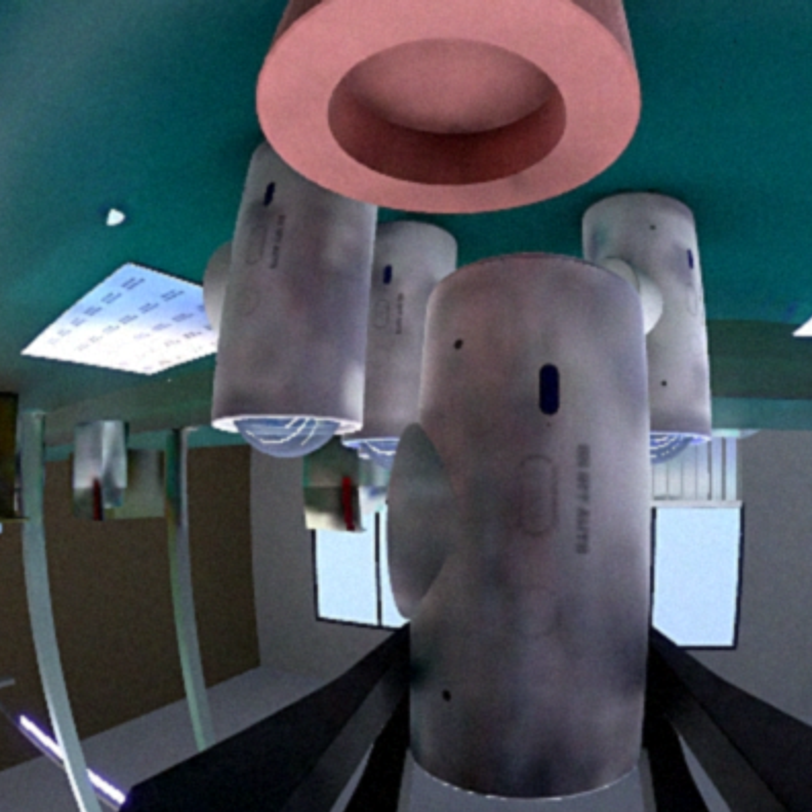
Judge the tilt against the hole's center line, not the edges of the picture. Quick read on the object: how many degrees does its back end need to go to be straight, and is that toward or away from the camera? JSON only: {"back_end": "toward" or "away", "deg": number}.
{"back_end": "away", "deg": 6.8}

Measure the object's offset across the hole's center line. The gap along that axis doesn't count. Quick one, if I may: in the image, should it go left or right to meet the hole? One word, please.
left

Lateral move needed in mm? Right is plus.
-19.6 mm

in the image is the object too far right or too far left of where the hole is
too far right

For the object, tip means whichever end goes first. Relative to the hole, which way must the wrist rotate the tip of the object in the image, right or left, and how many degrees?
Left, 1.6 degrees

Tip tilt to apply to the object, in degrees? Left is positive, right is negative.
+1.6°

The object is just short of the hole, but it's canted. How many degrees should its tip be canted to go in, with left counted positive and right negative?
+1.6°

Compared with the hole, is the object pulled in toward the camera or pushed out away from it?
Pushed out
